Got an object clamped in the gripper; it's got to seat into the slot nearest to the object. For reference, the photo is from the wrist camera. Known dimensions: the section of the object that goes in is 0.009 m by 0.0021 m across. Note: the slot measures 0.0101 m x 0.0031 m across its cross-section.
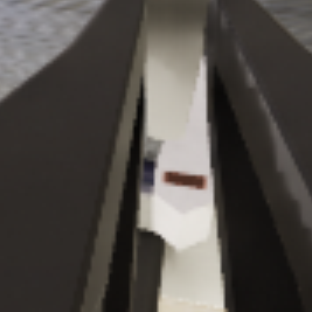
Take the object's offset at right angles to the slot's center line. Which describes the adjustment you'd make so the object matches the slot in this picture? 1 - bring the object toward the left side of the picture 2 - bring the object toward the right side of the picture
2
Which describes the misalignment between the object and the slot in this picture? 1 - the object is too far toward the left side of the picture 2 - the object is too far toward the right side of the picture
1
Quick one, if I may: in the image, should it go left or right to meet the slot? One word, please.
right
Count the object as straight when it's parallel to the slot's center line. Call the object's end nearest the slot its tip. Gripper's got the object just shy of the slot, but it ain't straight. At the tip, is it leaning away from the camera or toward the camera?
Away
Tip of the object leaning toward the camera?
No
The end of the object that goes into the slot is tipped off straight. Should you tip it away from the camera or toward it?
toward
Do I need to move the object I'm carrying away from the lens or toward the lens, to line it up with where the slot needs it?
I need to move it away from the lens.
